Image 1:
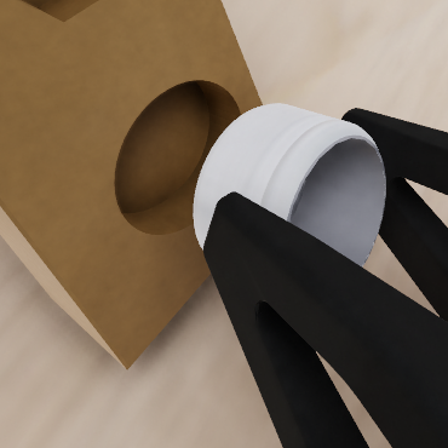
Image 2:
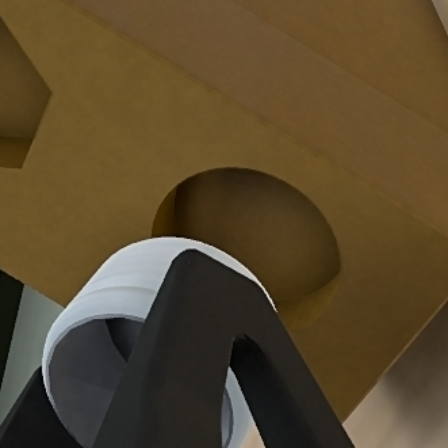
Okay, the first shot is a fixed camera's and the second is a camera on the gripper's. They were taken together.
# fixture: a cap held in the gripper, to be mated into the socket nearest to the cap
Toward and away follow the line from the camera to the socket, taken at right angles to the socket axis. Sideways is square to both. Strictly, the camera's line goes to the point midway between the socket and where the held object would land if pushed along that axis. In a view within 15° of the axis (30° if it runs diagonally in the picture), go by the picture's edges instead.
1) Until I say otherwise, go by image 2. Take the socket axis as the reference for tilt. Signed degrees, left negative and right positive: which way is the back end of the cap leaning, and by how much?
-3°
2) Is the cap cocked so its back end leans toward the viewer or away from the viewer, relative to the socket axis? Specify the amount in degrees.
Toward, 1°
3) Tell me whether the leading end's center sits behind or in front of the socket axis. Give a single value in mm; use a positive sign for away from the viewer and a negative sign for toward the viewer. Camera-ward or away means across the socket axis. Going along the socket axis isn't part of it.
0
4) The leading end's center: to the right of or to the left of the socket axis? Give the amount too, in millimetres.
Left, 3 mm
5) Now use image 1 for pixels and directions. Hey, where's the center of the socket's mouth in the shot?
[185, 156]
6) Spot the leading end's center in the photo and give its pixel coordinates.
[254, 182]
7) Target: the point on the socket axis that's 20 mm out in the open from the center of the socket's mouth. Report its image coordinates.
[246, 186]
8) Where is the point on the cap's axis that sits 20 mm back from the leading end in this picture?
[332, 214]
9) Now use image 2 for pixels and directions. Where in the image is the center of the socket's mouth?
[243, 257]
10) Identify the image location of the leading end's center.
[188, 322]
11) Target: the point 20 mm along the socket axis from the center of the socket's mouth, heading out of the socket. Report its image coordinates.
[210, 319]
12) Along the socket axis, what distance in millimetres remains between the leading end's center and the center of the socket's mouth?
24 mm
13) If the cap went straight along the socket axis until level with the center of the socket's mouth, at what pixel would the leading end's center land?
[230, 249]
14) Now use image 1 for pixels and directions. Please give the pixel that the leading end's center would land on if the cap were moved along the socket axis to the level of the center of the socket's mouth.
[181, 147]
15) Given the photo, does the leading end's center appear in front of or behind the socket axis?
In front
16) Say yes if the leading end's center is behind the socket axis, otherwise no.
No
